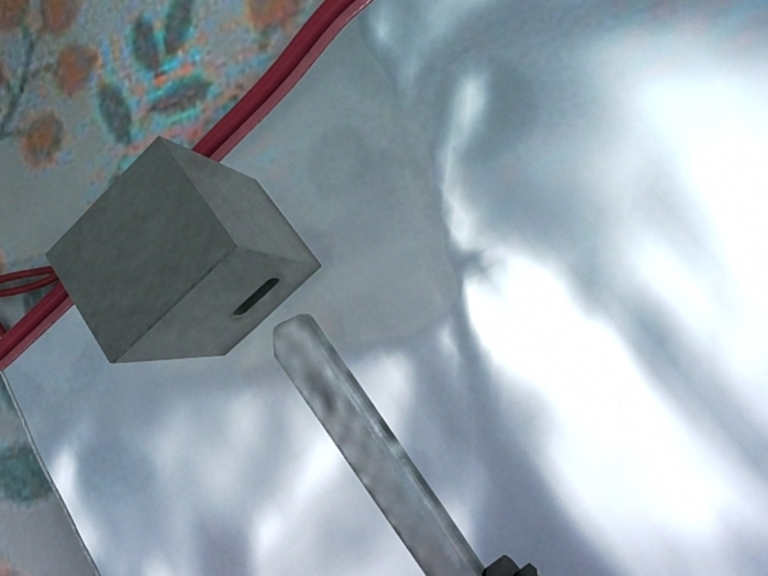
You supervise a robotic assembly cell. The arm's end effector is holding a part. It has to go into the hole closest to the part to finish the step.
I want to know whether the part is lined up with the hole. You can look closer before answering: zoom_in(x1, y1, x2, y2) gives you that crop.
zoom_in(170, 250, 420, 500)
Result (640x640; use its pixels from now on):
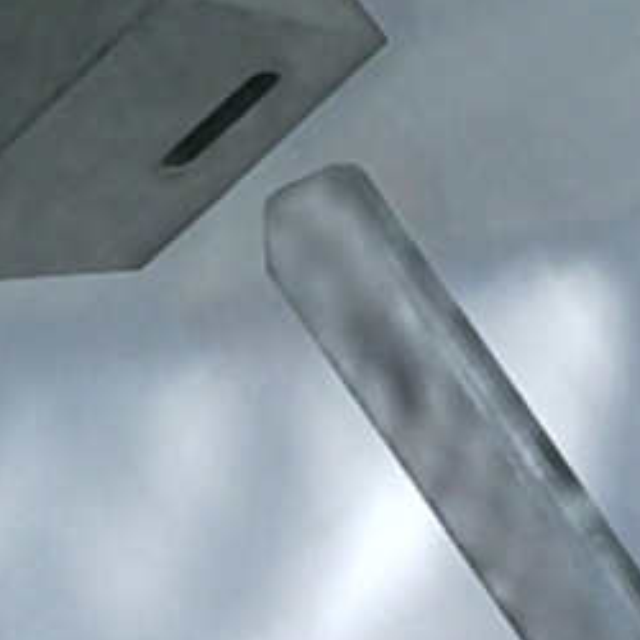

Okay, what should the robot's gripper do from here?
Twist the part 6 degrees clockwise, as seen from its tail end. Shift the part 1.9 mm left and 1.7 mm to the near side. Then slide it straight in.
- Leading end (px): (287, 183)
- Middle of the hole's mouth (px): (220, 120)
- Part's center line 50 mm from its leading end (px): (552, 564)
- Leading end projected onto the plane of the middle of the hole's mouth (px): (238, 114)
